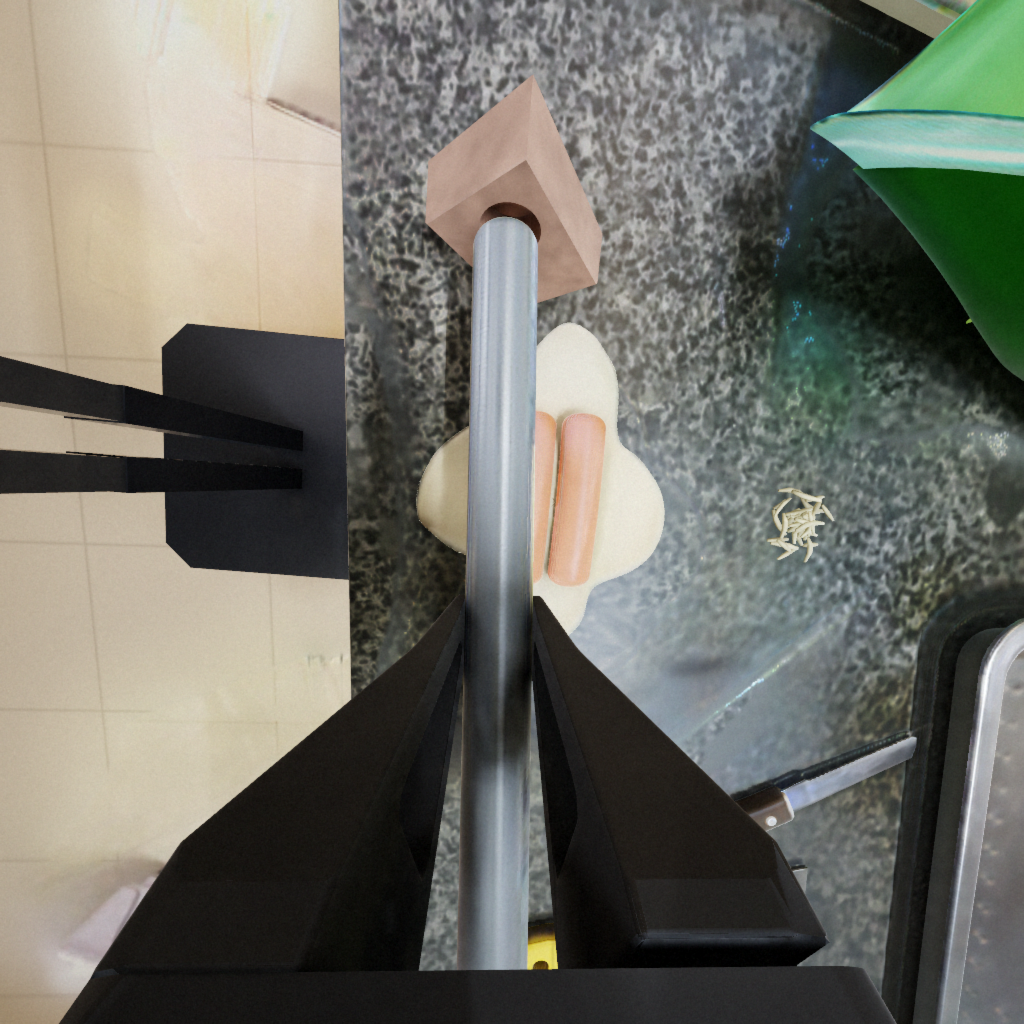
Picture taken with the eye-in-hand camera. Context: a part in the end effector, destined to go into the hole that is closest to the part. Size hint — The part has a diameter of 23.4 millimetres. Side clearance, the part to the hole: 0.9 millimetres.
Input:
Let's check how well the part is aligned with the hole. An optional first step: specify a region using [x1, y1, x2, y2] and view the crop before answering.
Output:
[240, 30, 760, 550]
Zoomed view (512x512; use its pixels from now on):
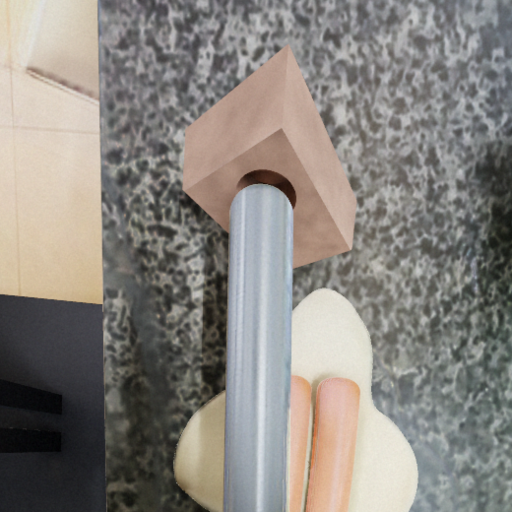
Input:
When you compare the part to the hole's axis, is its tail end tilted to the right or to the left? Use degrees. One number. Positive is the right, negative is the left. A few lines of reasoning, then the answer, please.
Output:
Leading end at (261, 215)
50 mm back along its center line: (259, 348)
If it were straight, that would be at (251, 355)
The difference has a component of 7.4 px to the right
At about 2.68 px/mm, that's 7.4 / 2.68 = 2.8 mm
Its tail end leans asin(2.8 / 50) = 3° that way, so its leading end points to the left
Answer: +3
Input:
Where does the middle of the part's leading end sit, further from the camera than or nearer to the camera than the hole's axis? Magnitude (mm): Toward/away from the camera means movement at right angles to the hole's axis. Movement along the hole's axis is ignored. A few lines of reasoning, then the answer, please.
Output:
Leading end at (261, 215), hole at (266, 198)
Gap along the axis ≈ 17.8 mm
Pushed straight in, it lands at (265, 162)
Its miss has a component of 35.2 px nearer to the camera
Scale that way ≈ 2.31 px/mm
Offset = 35.2 / 2.31 = 15.2 mm
Answer: Nearer, 15.2 mm
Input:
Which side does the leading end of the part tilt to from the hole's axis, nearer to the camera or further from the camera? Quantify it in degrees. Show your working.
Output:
Leading end at (261, 215)
50 mm back along its center line: (259, 348)
If it were straight, that would be at (251, 355)
The difference has a component of 5.7 px nearer to the camera
At about 0.85 px/mm, that's 5.7 / 0.85 = 6.7 mm
Its tail end leans asin(6.7 / 50) = 8° that way, so its leading end points further from the camera
Answer: Further, 8°
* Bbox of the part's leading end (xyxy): [229, 182, 293, 241]
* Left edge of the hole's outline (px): (235, 193)
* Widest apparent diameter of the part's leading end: 64 px
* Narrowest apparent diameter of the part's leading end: 59 px
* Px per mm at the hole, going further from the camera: 2.0
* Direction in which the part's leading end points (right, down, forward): [0.02, -1.00, 0.03]
